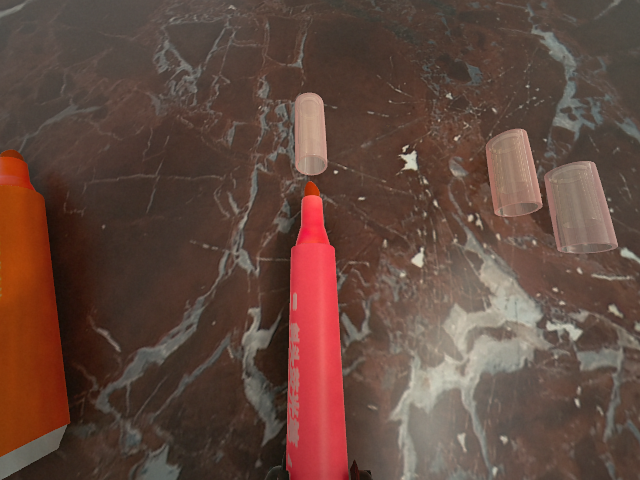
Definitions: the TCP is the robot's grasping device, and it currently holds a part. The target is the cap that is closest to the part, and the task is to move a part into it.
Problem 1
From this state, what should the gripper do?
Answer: Tilt the part's tail end 3° farther from the camera, pivoting on its leading end. Shift the part 8.1 mm farther from the camera. Then guide it straight in.
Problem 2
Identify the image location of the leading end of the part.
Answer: (311, 184)
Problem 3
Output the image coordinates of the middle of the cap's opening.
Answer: (311, 165)
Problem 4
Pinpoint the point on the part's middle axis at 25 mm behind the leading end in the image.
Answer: (312, 246)
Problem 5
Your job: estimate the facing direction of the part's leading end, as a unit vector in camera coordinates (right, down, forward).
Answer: [-0.03, -0.94, 0.35]
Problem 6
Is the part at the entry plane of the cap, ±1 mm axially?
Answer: no
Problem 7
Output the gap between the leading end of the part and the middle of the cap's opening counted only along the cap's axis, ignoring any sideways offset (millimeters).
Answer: 15.0
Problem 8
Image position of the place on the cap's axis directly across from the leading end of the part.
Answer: (312, 195)
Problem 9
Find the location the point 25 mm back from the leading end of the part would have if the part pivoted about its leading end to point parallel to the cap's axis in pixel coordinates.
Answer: (313, 247)
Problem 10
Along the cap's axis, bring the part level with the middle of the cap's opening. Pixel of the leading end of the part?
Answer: (310, 152)
